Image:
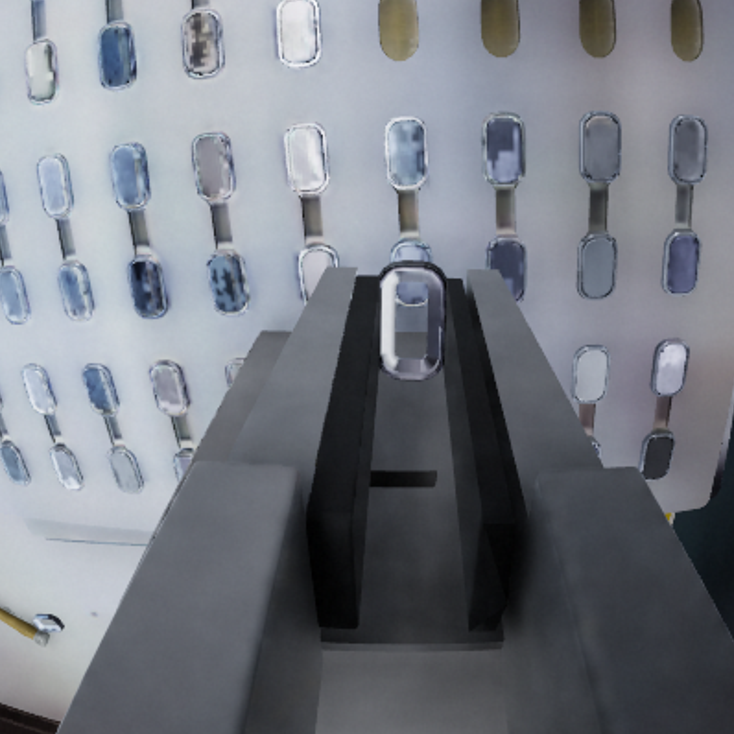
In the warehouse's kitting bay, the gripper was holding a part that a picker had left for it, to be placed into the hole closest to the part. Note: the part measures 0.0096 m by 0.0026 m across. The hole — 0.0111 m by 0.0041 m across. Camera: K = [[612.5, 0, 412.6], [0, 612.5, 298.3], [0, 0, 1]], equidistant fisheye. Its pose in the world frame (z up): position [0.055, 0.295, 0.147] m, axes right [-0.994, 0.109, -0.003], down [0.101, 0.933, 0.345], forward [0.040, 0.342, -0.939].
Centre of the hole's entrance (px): [399, 479]
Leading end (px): [410, 380]
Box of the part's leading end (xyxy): [380, 376, 440, 384]
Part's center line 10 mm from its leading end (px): [411, 306]
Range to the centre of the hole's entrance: 9.0 cm
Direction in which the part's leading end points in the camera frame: [-0.02, 0.98, 0.19]
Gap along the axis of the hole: 16.4 mm
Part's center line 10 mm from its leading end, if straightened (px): [410, 309]
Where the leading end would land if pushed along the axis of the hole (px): [410, 479]
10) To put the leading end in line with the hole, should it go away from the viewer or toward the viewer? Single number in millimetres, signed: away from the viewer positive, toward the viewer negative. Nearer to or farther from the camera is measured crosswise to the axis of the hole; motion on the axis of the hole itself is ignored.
0.1
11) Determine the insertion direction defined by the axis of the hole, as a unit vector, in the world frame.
[0.11, 0.99, 0.00]
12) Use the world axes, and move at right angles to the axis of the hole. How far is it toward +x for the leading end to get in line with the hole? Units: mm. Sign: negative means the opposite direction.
1.6
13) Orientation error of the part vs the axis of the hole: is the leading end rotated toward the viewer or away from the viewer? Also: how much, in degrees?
9° toward
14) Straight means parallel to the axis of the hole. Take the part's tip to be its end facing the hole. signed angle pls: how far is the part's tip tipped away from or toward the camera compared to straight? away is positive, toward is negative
-9°
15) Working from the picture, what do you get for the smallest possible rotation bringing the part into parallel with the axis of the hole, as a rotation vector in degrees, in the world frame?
[-9, 1, 1]
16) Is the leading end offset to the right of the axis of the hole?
Yes
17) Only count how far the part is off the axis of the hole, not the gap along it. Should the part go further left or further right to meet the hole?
left
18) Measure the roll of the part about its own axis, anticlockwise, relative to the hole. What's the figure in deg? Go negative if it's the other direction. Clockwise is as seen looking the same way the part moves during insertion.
-1
